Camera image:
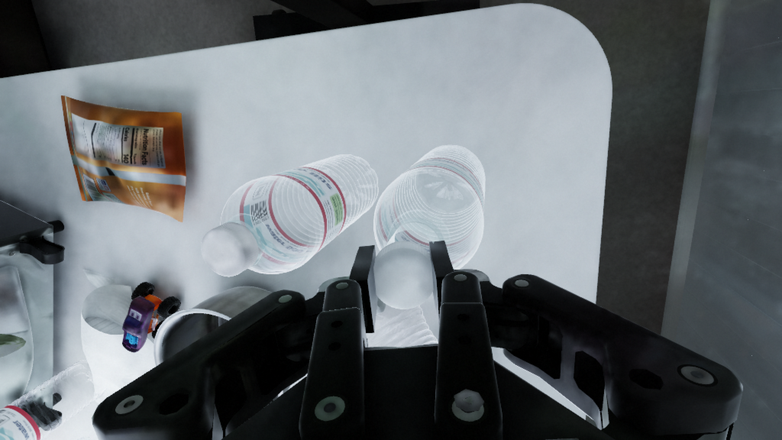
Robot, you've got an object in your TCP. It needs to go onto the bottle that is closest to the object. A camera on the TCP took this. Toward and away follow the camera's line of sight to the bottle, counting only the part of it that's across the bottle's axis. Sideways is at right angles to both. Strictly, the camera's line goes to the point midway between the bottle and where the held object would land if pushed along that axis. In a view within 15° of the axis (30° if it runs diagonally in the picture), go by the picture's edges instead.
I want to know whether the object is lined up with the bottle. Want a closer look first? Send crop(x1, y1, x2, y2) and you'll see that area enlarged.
crop(360, 200, 490, 330)
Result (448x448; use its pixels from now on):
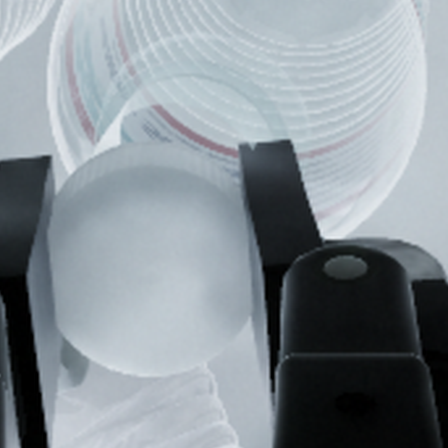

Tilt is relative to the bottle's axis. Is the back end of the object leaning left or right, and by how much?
Right, 8°

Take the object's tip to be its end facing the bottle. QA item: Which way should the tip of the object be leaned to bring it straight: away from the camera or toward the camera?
The tip should be leaned 10° toward the camera.

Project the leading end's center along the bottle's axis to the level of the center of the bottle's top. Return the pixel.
[174, 196]

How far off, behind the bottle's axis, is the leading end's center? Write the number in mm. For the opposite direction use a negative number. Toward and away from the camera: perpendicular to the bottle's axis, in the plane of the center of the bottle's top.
6

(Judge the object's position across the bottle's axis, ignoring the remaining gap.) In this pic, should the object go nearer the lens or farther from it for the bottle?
Nearer

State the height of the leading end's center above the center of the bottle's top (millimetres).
16

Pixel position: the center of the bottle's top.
[191, 159]

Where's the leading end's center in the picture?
[150, 244]
